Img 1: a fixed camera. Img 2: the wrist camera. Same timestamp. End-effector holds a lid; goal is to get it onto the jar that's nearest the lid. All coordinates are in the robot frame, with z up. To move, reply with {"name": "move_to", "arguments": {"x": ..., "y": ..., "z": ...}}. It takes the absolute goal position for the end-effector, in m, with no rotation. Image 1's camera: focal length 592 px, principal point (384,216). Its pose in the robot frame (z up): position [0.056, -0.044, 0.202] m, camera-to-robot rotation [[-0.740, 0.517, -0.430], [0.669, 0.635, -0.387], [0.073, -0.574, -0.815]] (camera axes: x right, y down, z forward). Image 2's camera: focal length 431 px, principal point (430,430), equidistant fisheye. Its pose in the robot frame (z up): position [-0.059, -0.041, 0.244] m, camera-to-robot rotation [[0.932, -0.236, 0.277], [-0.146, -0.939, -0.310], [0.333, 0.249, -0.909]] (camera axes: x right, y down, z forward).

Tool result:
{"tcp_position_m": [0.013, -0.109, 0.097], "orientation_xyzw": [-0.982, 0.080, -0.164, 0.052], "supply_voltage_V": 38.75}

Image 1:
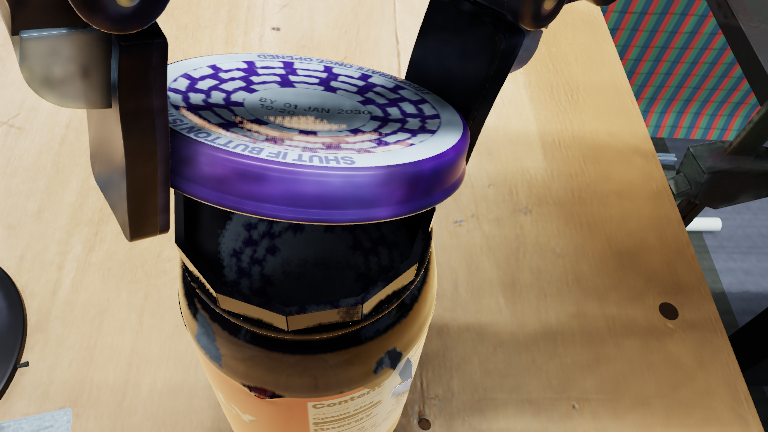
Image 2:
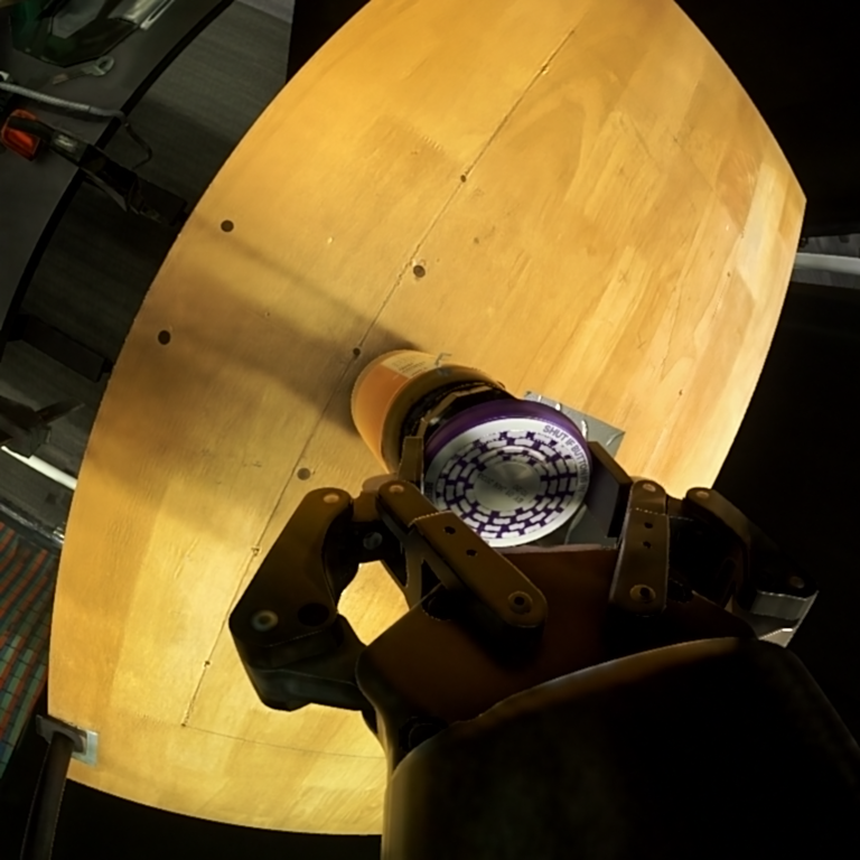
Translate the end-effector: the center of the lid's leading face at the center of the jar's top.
{"name": "move_to", "arguments": {"x": 0.013, "y": -0.109, "z": 0.078}}

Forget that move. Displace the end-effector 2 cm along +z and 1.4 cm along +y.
{"name": "move_to", "arguments": {"x": 0.013, "y": -0.095, "z": 0.117}}
